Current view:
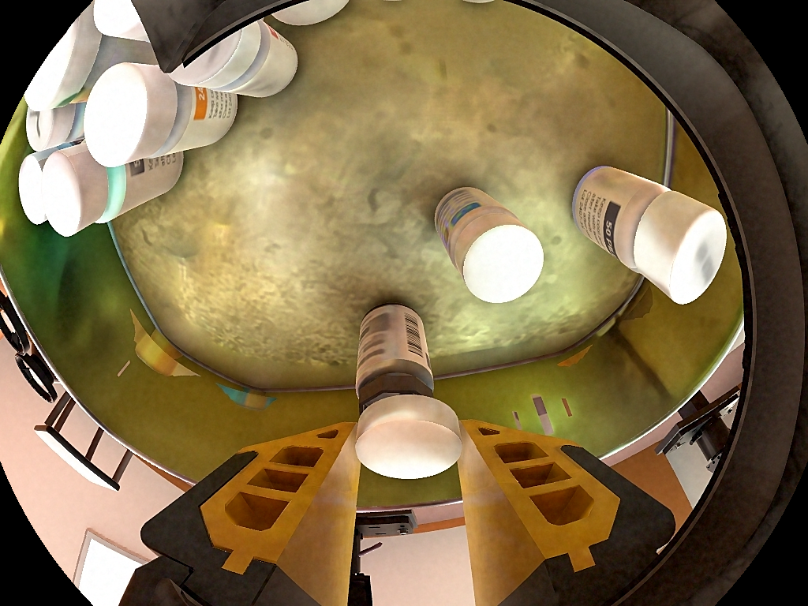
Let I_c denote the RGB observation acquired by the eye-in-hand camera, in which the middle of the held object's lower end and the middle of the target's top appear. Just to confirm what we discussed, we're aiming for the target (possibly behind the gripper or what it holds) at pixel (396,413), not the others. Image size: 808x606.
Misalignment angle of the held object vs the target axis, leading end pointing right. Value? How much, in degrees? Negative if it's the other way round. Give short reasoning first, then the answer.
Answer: Leading end at (408, 428)
10 mm back along its center line: (408, 452)
If it were straight, that would be at (410, 454)
The difference has a component of 2.0 px left
At about 3.26 px/mm, that's 2.0 / 3.26 = 0.6 mm
Its back end leans asin(0.6 / 10) = 3° that way, so its leading end points right
Final answer: 3
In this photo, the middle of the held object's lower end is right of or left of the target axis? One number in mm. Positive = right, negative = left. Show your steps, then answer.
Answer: Leading end at (408, 428), target at (396, 413)
Gap along the axis ≈ 7.9 mm
Pushed straight on, it lands at (406, 409)
Its miss has a component of 11.0 px right
Scale that way ≈ 2.87 px/mm
Offset = 11.0 / 2.87 = 3.8 mm
Final answer: 3.8
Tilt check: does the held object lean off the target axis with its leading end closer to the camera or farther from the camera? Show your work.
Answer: If it were straight, the held object would be seen about 57° from end-on
It's seen about 51° from end-on
Its back end leans 57 - 51 = 6° closer to the camera, so its leading end points farther from the camera
Final answer: farther
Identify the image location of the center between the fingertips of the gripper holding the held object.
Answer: (408, 434)
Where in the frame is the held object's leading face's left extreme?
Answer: (358, 428)
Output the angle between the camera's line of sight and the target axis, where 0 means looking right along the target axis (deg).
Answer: 54
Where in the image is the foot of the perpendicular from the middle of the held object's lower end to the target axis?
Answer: (397, 431)
